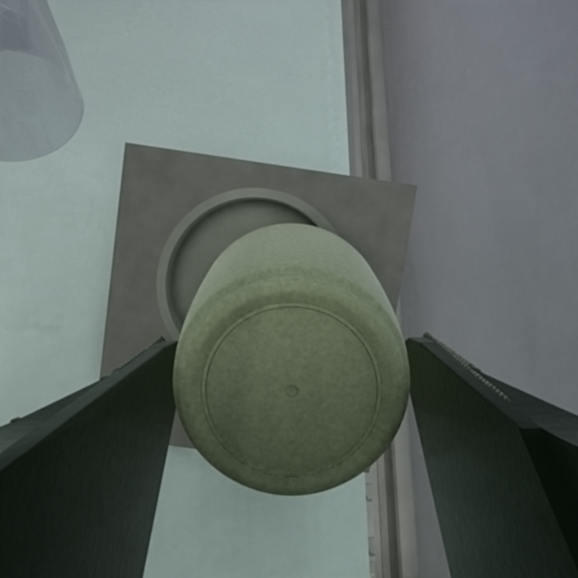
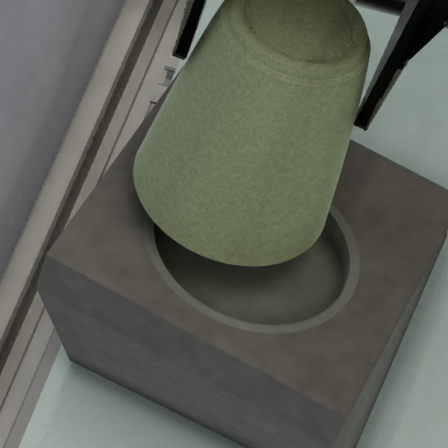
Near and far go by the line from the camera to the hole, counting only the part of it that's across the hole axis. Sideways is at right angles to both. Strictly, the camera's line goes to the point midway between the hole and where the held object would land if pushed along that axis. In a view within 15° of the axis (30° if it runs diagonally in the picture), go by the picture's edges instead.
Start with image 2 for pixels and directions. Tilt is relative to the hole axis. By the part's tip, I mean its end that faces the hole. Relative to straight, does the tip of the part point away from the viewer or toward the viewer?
toward

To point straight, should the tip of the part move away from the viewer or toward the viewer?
away

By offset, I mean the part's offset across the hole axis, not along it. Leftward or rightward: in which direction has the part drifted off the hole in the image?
Leftward

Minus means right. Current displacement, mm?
16.8 mm

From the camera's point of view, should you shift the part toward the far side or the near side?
The near side
